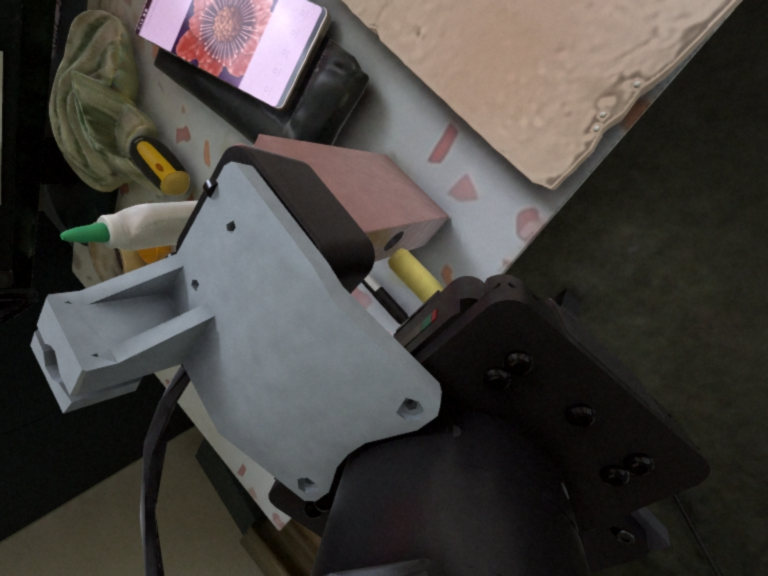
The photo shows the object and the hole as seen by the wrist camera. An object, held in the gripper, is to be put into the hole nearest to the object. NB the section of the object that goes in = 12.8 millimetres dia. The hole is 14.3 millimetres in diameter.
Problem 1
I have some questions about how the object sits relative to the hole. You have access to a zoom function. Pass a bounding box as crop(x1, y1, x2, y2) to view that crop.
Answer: crop(340, 210, 440, 310)
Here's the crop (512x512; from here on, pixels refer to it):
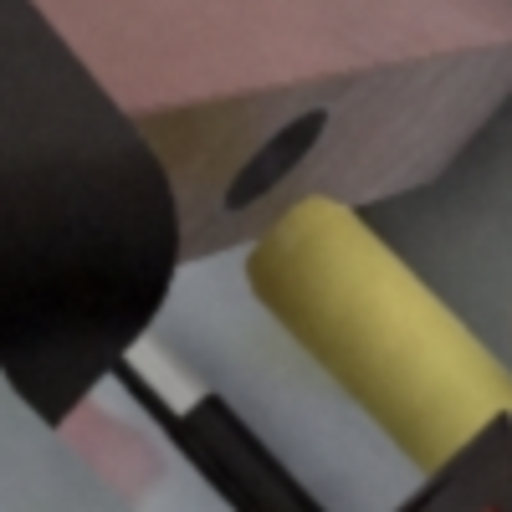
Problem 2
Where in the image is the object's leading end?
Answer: (279, 231)
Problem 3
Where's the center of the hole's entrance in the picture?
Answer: (275, 160)
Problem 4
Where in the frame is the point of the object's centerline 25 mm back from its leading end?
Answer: (455, 412)
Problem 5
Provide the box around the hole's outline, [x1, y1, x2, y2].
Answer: [223, 108, 327, 211]
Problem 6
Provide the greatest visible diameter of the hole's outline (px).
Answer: 142 px
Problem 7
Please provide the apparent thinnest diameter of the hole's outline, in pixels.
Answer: 37 px
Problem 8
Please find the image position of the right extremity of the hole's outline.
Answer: (327, 110)
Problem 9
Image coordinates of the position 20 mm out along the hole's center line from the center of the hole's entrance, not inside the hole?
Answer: (411, 300)
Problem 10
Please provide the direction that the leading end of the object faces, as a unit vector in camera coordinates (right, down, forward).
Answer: [-0.68, -0.72, 0.11]
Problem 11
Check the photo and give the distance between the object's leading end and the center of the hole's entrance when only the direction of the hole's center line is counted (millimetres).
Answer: 6 mm
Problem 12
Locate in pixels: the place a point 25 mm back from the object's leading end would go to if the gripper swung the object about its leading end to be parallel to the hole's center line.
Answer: (453, 412)
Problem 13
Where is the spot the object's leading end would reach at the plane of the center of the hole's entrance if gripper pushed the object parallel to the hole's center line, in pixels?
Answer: (238, 187)
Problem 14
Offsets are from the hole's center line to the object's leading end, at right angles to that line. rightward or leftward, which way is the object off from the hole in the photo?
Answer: leftward
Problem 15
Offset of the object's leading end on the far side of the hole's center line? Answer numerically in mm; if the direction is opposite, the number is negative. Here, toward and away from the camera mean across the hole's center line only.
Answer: -3
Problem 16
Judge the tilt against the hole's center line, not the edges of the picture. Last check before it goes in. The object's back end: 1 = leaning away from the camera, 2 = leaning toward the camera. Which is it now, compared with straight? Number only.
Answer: 1
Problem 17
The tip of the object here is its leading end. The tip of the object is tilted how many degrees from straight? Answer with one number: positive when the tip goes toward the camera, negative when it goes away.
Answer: +4.6°
